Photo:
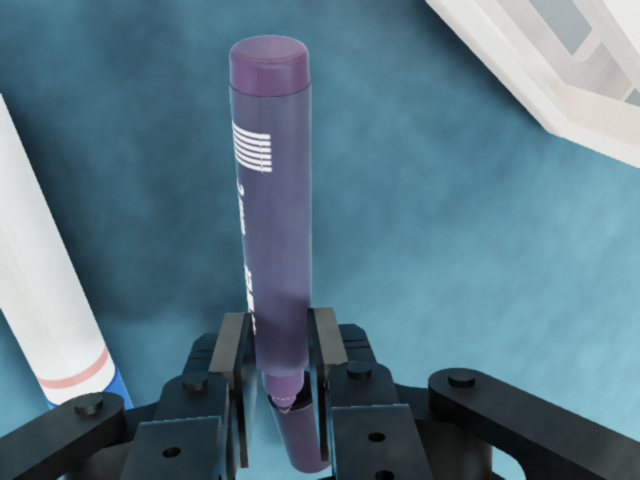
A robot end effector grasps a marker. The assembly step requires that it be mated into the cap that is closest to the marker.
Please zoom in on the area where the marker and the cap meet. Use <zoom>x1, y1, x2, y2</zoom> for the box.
<zoom>200, 310, 370, 480</zoom>
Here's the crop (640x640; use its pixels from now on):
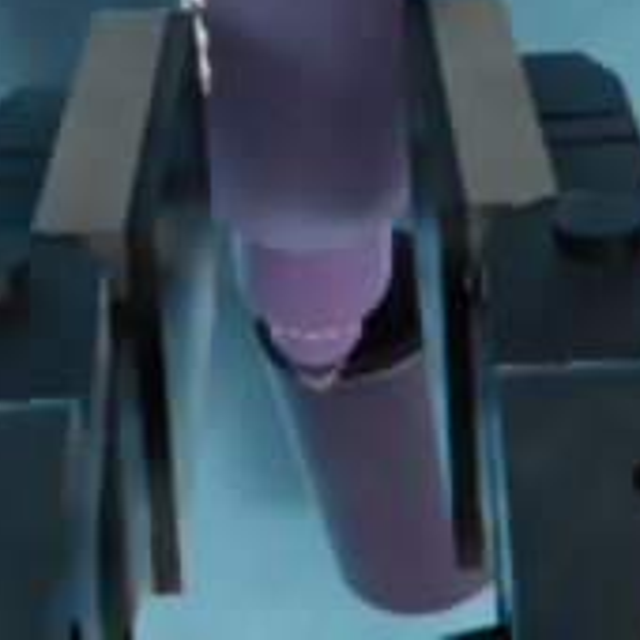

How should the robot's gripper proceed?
Swing the marker's tail end 10 degrees left and 7 degrees farther from the camera, pivoting on its leading end. Move the marker 5 mm right and 8 mm farther from the camera. Then slide it straight in.
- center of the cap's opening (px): (354, 299)
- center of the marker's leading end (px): (318, 382)
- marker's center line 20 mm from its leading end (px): (311, 217)
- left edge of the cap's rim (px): (283, 323)
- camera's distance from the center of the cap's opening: 20.3 cm
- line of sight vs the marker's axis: 37 degrees

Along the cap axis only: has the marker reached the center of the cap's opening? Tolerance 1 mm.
yes
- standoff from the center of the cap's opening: 1 mm
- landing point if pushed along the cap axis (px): (320, 389)
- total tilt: 12 degrees
